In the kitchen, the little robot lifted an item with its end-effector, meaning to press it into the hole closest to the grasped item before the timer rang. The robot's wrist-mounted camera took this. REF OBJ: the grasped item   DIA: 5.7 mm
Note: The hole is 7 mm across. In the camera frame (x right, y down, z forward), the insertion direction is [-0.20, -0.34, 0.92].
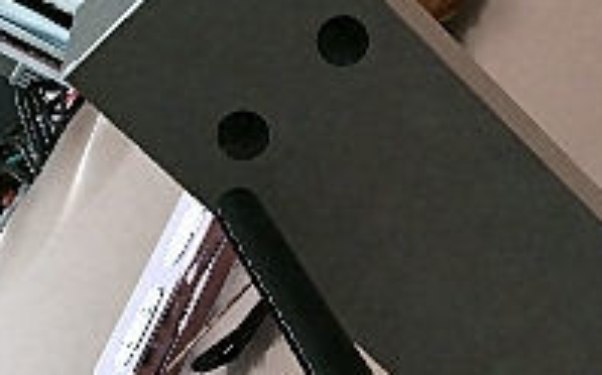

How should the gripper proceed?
Swing the item's back end 10 degrees left and 3 degrees to the near side, pivoting on its leading end. Move the item 1.4 mm right and 1.4 mm to the near side. Then slide it straight in.
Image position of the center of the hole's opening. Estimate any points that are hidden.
(243, 135)
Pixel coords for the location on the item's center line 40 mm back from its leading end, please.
(321, 344)
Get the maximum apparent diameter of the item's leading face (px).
48 px
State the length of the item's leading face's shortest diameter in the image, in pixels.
43 px
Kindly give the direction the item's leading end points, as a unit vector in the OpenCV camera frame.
[-0.38, -0.36, 0.86]
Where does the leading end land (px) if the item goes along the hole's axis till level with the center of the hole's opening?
(233, 146)
